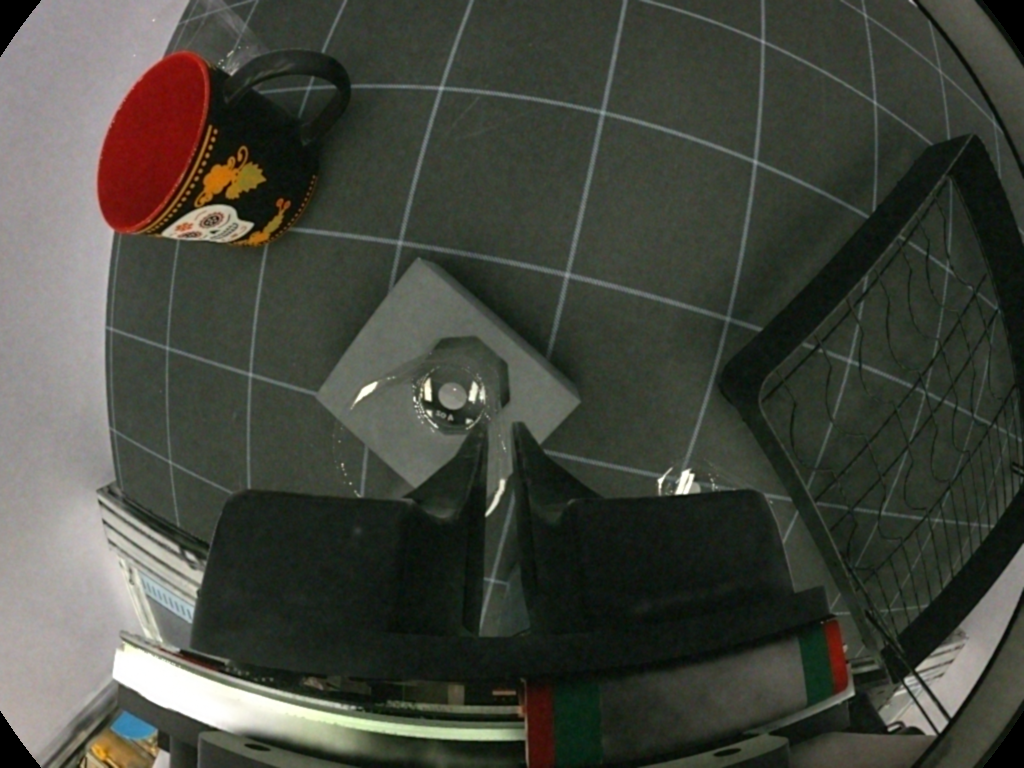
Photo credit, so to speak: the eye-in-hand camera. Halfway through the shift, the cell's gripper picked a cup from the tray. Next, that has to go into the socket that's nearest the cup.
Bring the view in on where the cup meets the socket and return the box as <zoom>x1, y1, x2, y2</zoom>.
<zoom>350, 290, 540, 480</zoom>
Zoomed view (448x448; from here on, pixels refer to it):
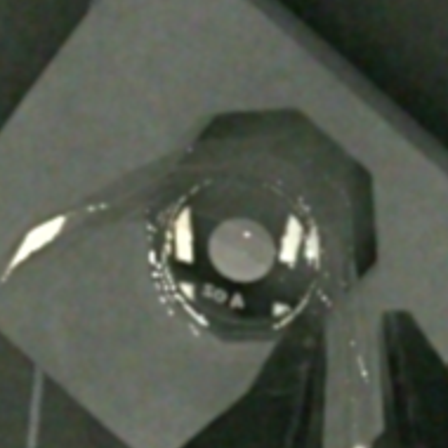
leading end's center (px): [248, 239]
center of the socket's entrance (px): [257, 228]
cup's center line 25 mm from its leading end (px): [223, 285]
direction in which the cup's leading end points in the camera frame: [0.07, -0.33, 0.94]
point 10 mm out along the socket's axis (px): [247, 238]
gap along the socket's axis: 6 mm
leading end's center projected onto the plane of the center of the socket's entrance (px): [254, 233]
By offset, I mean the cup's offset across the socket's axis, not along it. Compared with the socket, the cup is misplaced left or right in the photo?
Left
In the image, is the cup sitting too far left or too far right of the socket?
Left
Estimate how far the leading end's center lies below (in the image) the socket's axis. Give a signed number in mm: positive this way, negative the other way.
1
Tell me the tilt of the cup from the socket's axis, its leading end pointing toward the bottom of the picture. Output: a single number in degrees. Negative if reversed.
-8.4
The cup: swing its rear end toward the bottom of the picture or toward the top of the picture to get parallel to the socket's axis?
up
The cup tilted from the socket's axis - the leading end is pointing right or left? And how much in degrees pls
0.8 deg left
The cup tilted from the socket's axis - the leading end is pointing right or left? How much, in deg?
0.8 deg left
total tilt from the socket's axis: 8.4 deg
